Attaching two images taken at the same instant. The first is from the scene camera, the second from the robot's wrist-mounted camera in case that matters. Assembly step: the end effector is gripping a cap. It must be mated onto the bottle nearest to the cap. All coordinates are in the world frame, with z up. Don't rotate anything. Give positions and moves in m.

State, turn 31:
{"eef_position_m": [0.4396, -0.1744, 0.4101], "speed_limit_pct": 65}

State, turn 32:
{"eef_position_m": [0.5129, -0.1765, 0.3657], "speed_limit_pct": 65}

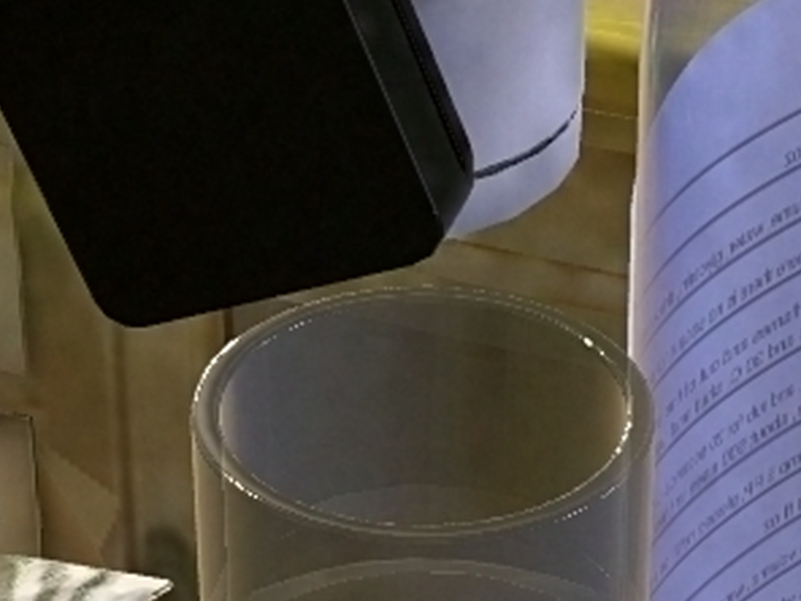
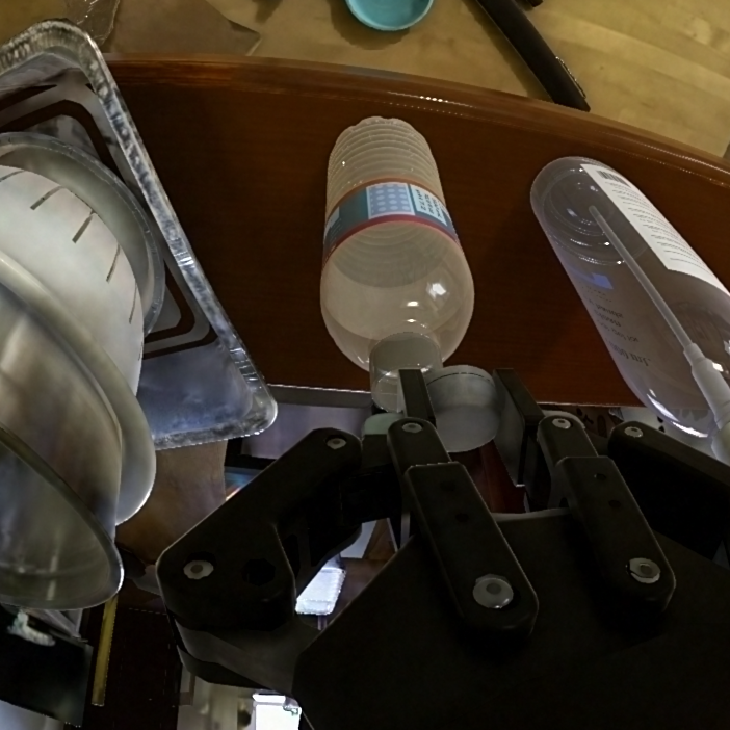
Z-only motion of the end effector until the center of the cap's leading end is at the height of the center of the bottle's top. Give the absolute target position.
[0.5129, -0.1765, 0.3572]

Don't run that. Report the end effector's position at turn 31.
[0.4396, -0.1744, 0.4101]

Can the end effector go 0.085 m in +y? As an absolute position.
[0.5129, -0.0915, 0.3657]
